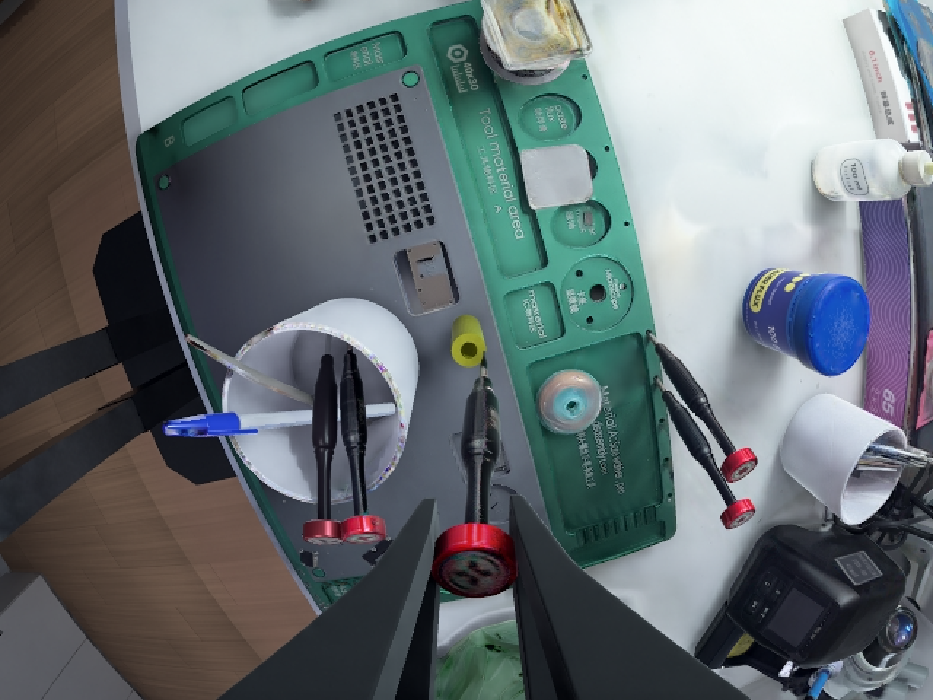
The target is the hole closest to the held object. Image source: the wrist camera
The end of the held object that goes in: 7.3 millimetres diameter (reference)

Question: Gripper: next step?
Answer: Swing the held object's back end 4.4° right and 7.5° toward the top of the picture, pivoting on its leading end. Shift the held object 7.2 mm left. Then push it straight in.

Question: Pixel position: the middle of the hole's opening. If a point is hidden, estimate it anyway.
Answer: x=468, y=350

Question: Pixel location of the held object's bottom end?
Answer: x=484, y=351

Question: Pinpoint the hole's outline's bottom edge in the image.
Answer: x=468, y=358

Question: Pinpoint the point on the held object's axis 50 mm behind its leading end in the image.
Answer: x=482, y=401

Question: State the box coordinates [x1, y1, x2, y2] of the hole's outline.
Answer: [460, 342, 477, 358]

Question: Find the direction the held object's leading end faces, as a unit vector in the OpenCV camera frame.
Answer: [0.05, -0.37, 0.93]

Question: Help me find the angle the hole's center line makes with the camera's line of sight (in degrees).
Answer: 14.2°

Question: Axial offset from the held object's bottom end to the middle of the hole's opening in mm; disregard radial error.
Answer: Hard to tell from nearly end-on: roughly 0 to 15 mm. A look from the side would settle it.

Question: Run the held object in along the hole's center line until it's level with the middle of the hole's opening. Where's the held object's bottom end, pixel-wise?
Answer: x=484, y=350

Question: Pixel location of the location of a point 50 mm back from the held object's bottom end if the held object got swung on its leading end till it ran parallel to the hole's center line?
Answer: x=493, y=385
